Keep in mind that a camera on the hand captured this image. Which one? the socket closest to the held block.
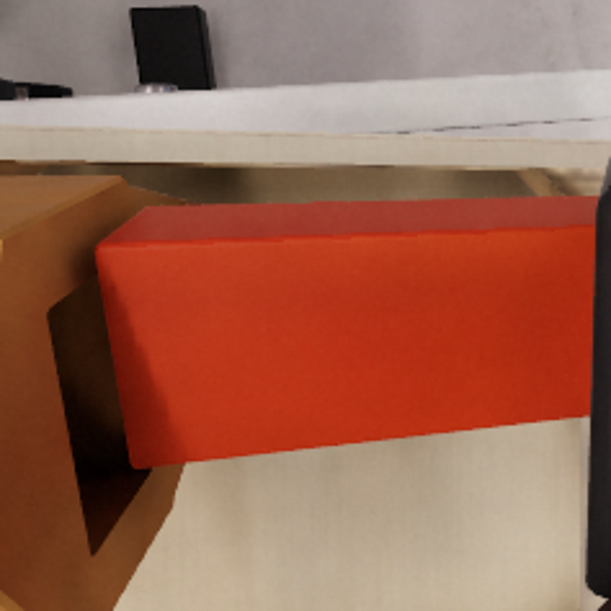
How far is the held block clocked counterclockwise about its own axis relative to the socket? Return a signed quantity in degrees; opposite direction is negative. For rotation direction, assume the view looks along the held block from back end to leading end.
2
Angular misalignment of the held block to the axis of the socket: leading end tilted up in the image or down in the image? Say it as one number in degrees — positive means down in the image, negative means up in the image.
0
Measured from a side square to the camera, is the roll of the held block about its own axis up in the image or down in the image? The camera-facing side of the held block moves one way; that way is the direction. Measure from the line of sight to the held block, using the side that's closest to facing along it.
down
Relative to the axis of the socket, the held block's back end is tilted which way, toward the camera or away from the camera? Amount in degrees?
away, 2 degrees
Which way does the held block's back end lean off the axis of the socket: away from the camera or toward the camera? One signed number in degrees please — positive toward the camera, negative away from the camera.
-2
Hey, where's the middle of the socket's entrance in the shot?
(106, 401)
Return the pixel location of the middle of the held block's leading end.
(136, 333)
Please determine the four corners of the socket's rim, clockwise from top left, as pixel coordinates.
(45, 310), (119, 257), (152, 469), (91, 560)
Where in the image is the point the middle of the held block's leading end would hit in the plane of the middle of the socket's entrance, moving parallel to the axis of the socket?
(113, 334)
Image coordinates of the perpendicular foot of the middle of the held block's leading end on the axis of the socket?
(130, 399)
